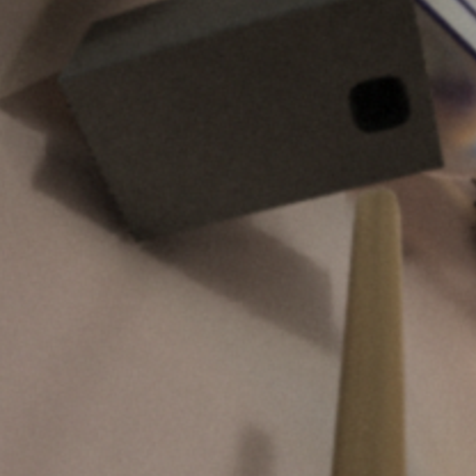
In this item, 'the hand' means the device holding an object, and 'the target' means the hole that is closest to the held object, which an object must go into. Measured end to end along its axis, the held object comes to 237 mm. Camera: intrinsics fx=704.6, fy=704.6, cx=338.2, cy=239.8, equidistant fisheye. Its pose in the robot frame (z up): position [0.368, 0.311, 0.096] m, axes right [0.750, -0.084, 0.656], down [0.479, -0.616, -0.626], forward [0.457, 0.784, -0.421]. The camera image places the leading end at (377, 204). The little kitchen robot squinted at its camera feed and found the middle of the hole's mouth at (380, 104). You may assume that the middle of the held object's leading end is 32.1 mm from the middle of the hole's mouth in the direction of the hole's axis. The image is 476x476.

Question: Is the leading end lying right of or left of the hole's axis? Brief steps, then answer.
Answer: Leading end at (377, 204), hole at (380, 104)
Gap along the axis ≈ 32.1 mm
Pushed straight in, it lands at (357, 112)
Its miss has a component of 24.2 px left
Scale that way ≈ 5.01 px/mm
Offset = 24.2 / 5.01 = 4.8 mm
So: left
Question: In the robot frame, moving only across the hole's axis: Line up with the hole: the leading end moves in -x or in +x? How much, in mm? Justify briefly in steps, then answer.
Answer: Move right ≈ 4.8 mm, along [0.57, 0.00, 0.82]
Move away from the camera ≈ -0.4 mm, along [0.82, 0.00, -0.57]
x: 4.8 × 0.57 + -0.4 × 0.82 = 2.4 mm
So: 2.4 mm +x
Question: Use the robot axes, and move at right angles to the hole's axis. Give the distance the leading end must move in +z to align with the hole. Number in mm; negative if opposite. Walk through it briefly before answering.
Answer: Move right ≈ 4.8 mm, along [0.57, 0.00, 0.82]
Move away from the camera ≈ -0.4 mm, along [0.82, 0.00, -0.57]
z: 4.8 × 0.82 + -0.4 × -0.57 = 4.2 mm
So: 4.2
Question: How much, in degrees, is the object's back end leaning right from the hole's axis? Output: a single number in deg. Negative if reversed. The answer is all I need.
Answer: -6
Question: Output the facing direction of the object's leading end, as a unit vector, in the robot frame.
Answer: [0.20, 0.98, -0.01]
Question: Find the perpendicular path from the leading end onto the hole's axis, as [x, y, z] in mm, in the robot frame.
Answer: [2.5, 0.0, 4.2]
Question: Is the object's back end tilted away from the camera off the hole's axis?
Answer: no
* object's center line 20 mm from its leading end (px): (376, 270)
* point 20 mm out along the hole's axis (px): (395, 156)
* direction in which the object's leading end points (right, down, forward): [0.06, -0.50, 0.86]
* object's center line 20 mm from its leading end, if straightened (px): (396, 286)
